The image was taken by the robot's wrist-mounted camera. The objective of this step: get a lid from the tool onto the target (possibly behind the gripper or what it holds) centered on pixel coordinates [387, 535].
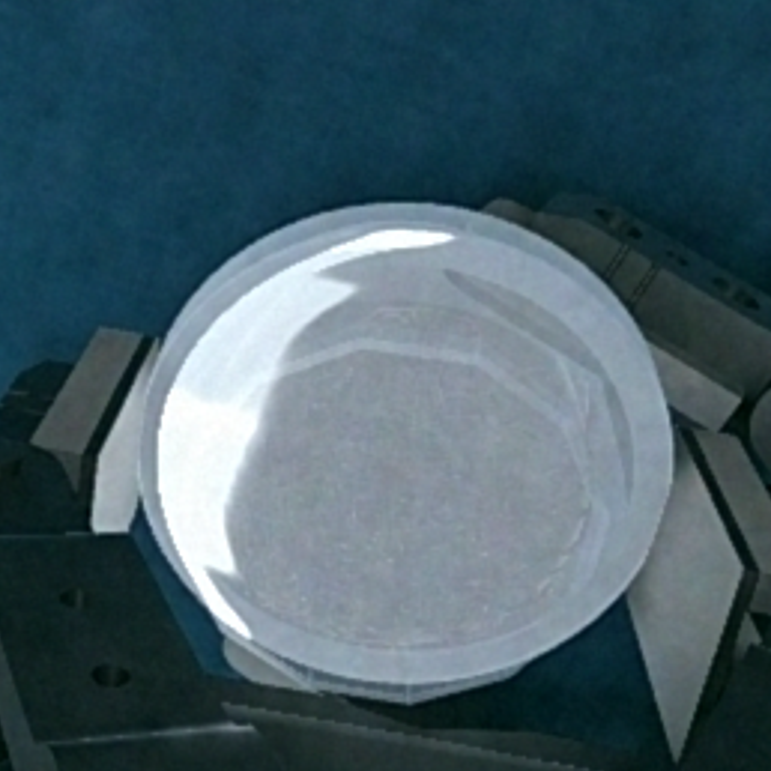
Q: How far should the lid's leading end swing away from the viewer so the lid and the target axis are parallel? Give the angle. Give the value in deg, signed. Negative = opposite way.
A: 1
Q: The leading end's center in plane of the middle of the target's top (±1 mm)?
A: no
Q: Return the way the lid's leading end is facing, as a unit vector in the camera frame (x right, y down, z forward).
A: [0.13, -0.52, 0.84]
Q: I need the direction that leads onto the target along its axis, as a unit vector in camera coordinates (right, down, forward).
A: [0.13, -0.50, 0.86]
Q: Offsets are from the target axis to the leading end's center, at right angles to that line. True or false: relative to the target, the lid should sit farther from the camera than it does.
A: True
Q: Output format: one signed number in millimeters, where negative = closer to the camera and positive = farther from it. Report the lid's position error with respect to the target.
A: -14.6
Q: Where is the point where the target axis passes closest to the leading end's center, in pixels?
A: (385, 551)
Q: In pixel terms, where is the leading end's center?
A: (399, 447)
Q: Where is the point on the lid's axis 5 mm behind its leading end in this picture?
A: (397, 470)
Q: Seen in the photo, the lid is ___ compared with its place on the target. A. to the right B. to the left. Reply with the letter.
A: A
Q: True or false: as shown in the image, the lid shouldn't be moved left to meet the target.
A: False
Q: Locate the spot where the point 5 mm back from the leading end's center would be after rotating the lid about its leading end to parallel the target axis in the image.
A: (397, 469)
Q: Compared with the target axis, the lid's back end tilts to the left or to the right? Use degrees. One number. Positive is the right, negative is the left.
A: 0
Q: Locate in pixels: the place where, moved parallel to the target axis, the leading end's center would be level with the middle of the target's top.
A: (400, 432)
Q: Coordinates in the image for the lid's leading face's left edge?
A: (146, 431)
